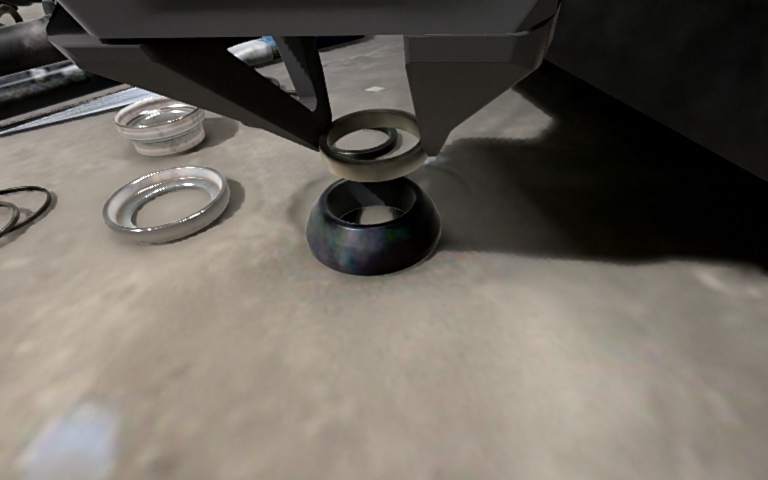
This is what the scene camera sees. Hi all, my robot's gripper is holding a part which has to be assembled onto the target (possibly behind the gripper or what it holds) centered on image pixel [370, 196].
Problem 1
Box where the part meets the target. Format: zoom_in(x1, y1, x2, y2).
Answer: zoom_in(290, 70, 490, 270)
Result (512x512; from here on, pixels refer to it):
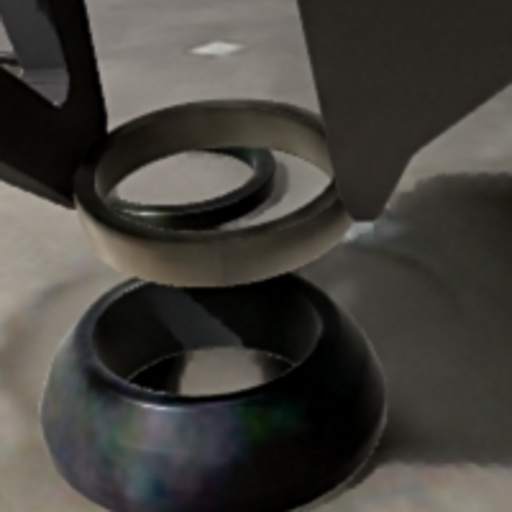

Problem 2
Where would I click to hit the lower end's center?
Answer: [219, 206]

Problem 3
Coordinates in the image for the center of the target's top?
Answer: [206, 324]

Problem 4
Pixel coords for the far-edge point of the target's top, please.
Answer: [201, 255]

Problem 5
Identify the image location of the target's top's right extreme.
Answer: [344, 312]

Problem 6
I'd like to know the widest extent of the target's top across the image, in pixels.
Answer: 278

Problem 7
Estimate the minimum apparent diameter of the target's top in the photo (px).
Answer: 151

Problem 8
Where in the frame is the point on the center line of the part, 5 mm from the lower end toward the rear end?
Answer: [215, 170]

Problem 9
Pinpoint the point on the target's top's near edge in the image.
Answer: [212, 409]

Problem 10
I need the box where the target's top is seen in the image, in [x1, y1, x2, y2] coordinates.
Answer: [69, 254, 344, 408]

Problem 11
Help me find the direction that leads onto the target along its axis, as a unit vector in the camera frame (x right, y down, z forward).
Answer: [0.06, 0.77, 0.63]

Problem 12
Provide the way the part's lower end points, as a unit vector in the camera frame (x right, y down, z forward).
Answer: [0.08, 0.73, 0.68]

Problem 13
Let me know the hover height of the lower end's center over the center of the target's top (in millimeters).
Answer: 15.5

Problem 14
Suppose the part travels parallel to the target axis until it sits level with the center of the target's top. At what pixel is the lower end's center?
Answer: [227, 310]

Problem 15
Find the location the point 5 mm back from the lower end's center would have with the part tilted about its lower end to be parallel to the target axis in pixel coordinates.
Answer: [216, 169]

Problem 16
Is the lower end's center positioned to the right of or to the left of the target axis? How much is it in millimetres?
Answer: 3.0 mm right

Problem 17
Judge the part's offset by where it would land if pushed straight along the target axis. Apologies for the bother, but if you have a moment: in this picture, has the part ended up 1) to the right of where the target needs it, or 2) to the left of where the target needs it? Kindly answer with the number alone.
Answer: 1

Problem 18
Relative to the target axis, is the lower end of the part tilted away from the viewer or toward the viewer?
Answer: Away

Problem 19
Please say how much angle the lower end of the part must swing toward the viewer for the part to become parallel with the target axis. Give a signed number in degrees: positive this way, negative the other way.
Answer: 4

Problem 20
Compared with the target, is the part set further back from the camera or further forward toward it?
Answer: Further back
